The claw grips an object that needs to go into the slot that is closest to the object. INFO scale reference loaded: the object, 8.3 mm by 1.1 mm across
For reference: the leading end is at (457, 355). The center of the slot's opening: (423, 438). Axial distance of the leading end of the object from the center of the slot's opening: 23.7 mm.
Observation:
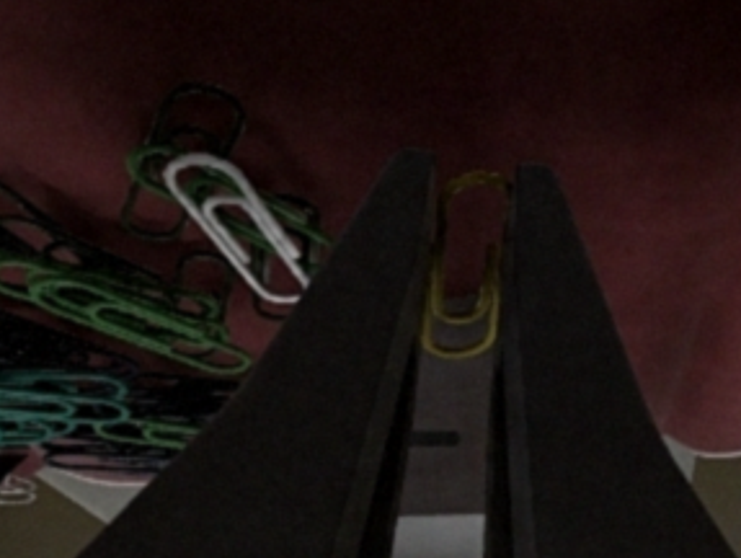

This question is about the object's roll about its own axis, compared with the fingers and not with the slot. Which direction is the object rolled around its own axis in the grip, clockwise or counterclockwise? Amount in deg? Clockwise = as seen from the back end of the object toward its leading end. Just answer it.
10° counterclockwise
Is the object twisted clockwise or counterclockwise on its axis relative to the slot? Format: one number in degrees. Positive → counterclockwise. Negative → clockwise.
+5
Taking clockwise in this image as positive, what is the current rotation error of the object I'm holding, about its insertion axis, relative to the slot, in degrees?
-5°
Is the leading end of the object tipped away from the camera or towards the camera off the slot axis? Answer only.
towards
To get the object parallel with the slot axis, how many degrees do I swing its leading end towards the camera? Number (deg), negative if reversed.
-4
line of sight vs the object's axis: 32°
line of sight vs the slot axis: 22°
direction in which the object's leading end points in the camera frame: [-0.12, 0.57, 0.81]
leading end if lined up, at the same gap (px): (424, 354)
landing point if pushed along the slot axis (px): (451, 438)
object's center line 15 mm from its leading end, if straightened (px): (461, 283)
